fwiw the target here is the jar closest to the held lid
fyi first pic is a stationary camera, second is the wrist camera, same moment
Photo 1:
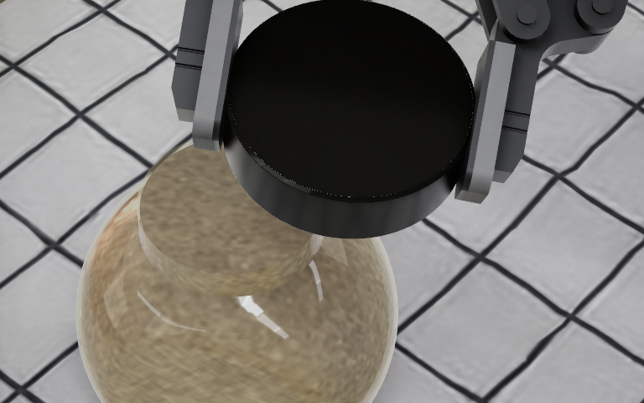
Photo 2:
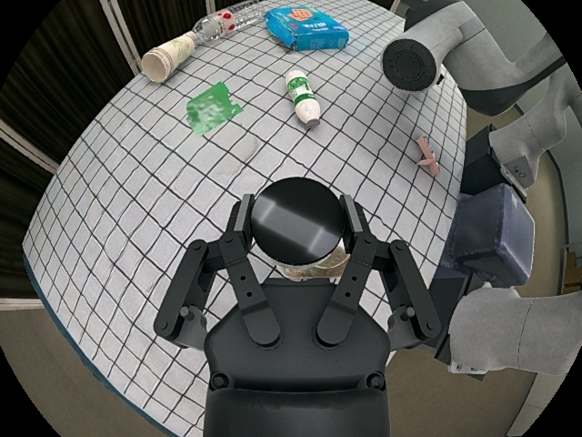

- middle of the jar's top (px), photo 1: [230, 200]
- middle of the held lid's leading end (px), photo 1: [344, 135]
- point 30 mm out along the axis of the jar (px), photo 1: [226, 124]
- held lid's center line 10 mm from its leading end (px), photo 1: [348, 112]
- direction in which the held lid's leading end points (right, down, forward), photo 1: [-0.09, 0.54, 0.84]
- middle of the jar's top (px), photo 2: [327, 238]
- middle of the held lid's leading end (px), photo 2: [297, 226]
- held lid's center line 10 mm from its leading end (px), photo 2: [297, 221]
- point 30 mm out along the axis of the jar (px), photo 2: [337, 232]
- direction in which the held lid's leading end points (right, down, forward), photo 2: [0.00, 0.37, 0.93]
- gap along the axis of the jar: 34 mm
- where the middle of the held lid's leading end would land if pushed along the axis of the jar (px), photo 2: [291, 234]
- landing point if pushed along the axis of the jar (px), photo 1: [343, 221]

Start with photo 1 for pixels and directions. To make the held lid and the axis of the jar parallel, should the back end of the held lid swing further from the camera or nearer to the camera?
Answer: further

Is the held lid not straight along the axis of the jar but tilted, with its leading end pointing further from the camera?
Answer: yes

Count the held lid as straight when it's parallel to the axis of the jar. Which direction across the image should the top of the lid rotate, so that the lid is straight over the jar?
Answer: Left

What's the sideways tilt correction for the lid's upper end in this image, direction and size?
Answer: Left, 5°

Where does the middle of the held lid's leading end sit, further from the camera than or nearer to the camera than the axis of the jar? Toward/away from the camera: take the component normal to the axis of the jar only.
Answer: nearer

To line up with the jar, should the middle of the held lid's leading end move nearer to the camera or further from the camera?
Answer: further
